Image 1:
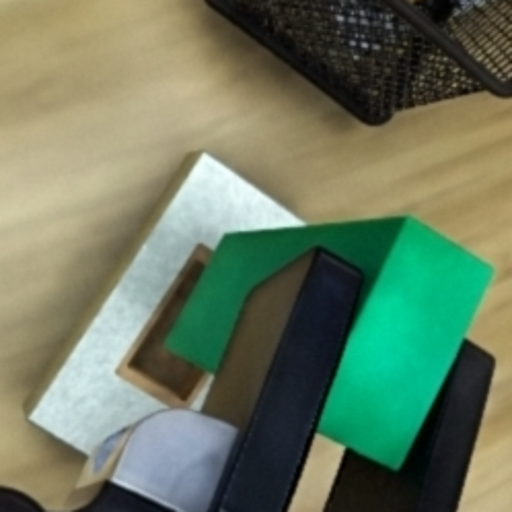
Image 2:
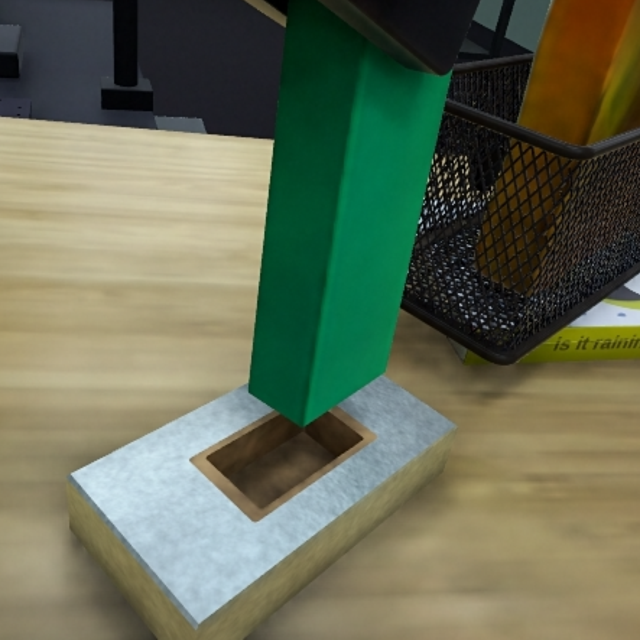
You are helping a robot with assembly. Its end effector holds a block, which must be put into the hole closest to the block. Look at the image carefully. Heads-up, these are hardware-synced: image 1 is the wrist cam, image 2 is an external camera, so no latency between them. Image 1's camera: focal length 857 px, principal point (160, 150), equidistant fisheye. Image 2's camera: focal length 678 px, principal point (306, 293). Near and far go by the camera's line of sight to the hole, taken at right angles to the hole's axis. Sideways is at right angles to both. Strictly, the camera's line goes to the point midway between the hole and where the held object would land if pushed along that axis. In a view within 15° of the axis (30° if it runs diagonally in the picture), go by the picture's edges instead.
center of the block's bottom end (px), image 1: (222, 304)
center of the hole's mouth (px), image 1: (191, 330)
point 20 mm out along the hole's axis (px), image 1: (214, 343)
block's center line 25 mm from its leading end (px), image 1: (255, 311)
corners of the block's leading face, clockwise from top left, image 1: (224, 231), (279, 263), (219, 376), (162, 345)
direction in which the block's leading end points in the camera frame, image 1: [-0.19, 0.12, 0.98]
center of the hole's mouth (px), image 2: (287, 447)
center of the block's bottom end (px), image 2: (319, 382)
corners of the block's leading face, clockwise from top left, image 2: (246, 392), (333, 343), (386, 372), (302, 429)
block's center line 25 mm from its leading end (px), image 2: (337, 277)
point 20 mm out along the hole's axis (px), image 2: (299, 374)
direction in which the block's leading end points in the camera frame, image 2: [-0.13, 0.87, 0.48]
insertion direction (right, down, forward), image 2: [-0.14, 0.84, 0.53]
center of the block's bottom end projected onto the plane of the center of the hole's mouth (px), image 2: (310, 427)
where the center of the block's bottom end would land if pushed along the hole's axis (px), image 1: (206, 297)

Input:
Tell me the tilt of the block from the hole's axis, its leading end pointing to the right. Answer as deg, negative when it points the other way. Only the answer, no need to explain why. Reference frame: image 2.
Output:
1

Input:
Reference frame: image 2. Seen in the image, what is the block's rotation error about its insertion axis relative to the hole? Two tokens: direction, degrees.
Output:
anticlockwise 4

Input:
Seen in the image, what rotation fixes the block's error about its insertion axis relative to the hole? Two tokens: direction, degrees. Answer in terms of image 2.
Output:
clockwise 4

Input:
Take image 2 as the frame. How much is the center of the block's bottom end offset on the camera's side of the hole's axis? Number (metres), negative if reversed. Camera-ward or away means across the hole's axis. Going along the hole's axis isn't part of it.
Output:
-0.0073

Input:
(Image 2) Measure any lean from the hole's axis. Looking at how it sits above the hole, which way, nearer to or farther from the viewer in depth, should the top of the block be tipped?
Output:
Toward the viewer

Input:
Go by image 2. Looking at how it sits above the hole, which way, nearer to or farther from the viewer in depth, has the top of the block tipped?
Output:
Away from the viewer

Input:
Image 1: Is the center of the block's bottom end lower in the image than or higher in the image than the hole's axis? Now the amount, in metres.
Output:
0.0084 m higher

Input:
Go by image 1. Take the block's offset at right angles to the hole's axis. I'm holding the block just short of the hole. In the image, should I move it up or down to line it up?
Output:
down
